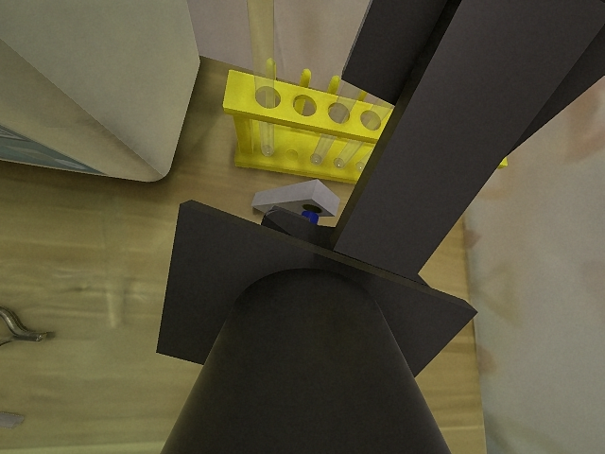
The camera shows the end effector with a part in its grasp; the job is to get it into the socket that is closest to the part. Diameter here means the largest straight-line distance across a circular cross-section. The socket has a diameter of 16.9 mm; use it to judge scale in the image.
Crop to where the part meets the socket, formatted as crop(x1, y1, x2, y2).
crop(250, 160, 350, 260)
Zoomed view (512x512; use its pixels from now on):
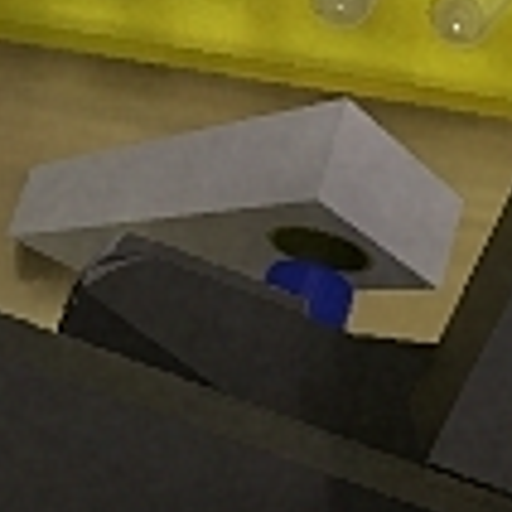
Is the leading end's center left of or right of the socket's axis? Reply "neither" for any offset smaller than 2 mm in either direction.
neither
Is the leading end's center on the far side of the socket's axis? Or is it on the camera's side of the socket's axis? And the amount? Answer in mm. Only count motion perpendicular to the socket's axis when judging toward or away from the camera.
Hard to tell from this view: somewhere between 0.0 mm and 10.0 mm to the far side. I'd look again from closer, or from another side.
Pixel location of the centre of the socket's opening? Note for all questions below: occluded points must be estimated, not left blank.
(320, 250)
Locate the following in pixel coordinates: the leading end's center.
(311, 279)
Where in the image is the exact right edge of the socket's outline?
(368, 264)
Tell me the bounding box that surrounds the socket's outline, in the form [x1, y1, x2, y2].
[272, 228, 369, 271]
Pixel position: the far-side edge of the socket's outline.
(315, 266)
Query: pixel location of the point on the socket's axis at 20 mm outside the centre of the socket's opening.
(288, 360)
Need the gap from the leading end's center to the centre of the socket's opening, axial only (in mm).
4.0 mm
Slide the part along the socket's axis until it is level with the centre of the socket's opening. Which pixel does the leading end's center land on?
(317, 258)
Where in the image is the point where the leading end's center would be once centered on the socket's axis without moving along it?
(314, 272)
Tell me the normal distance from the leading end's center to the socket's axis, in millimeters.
4.3 mm
